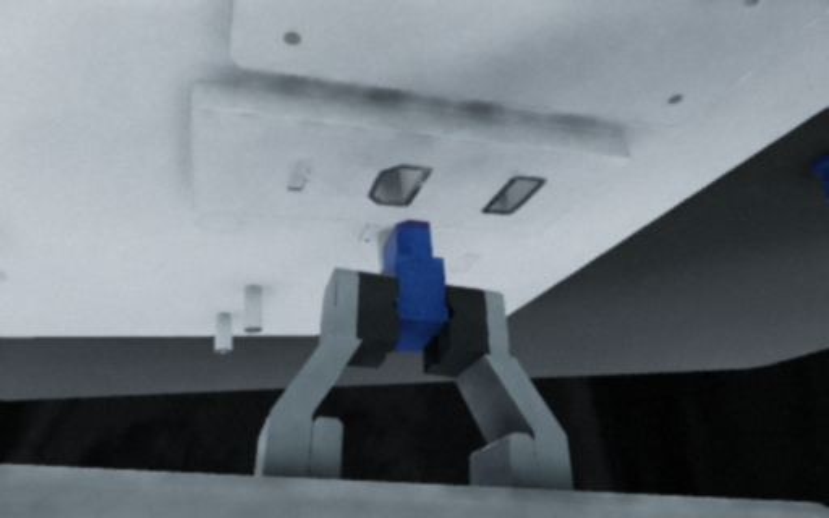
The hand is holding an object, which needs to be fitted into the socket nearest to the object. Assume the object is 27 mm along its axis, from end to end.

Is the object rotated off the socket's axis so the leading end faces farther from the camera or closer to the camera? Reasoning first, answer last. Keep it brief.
If it were straight, the object would be seen about 66° from end-on
It's seen about 60° from end-on
Its tail end leans 66 - 60 = 6° closer to the camera, so its leading end points farther from the camera
Answer: farther
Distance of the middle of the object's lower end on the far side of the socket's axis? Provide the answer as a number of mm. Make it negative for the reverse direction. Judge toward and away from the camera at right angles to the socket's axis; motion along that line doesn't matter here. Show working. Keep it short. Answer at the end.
Leading end at (403, 237), socket at (397, 186)
Gap along the axis ≈ 19.1 mm
Pushed straight in, it lands at (397, 173)
Its miss has a component of 13.0 px closer to the camera
Scale that way ≈ 1.81 px/mm
Offset = 13.0 / 1.81 = 7.2 mm
Answer: -7.2
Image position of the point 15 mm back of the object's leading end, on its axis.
(408, 289)
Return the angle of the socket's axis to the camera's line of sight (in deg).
61
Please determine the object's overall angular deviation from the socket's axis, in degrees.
6
